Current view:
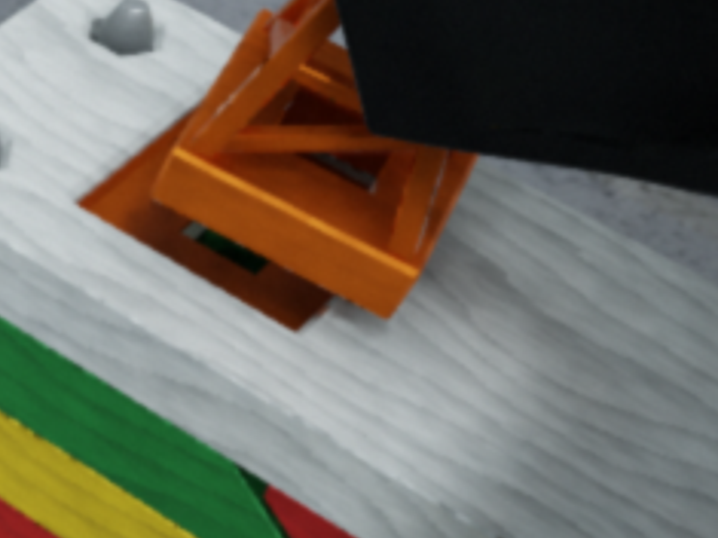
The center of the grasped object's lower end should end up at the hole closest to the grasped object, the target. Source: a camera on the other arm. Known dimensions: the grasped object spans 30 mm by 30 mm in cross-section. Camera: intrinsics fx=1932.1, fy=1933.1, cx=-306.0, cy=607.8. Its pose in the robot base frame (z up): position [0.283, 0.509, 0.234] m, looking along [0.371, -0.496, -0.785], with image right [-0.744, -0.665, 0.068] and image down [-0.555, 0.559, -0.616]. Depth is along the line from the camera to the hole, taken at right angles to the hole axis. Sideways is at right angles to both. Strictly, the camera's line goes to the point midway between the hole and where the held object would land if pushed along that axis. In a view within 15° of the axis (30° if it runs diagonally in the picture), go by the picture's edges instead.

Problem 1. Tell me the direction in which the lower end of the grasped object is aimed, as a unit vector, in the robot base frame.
[0.13, -0.02, -0.99]

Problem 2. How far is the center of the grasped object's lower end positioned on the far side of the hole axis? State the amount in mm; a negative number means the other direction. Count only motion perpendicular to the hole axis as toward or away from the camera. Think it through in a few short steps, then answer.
Lower end at (307,185), hole at (252,199)
Gap along the axis ≈ 5.7 mm
Pushed straight in, it lands at (292,223)
Its miss has a component of 10.4 px to the near side
Scale that way ≈ 5.25 px/mm
Offset = 10.4 / 5.25 = 2.0 mm
So: -2.0

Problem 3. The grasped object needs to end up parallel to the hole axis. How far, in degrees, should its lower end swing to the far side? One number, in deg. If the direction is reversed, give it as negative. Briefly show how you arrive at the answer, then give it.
Lower end at (307,185)
10 mm back along its center line: (345,122)
If it were straight, that would be at (335,115)
The difference has a component of 3.1 px to the near side
At about 5.28 px/mm, that's 3.1 / 5.28 = 0.6 mm
Its rear end leans asin(0.6 / 10) = 3° that way, so its lower end points to the far side
So: -3

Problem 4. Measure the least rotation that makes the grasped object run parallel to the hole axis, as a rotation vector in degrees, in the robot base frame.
[1, 8, 0]

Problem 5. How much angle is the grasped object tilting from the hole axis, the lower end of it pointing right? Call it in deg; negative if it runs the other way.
-7

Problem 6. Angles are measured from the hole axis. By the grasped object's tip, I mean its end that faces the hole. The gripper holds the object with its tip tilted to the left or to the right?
The tip is tilted to the left.

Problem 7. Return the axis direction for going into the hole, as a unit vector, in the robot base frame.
[0.00, 0.00, -1.00]

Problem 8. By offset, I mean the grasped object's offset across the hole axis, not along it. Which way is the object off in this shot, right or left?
It's off to the right.

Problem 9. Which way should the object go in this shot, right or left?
It should go left.

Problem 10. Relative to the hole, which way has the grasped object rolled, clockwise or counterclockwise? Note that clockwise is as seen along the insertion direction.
counterclockwise

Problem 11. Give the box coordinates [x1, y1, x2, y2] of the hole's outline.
[67, 82, 433, 331]

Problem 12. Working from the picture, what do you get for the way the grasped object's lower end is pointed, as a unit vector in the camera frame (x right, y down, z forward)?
[-0.16, 0.53, 0.84]

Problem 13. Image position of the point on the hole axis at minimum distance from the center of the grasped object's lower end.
(266,161)

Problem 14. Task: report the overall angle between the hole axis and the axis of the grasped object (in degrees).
8°
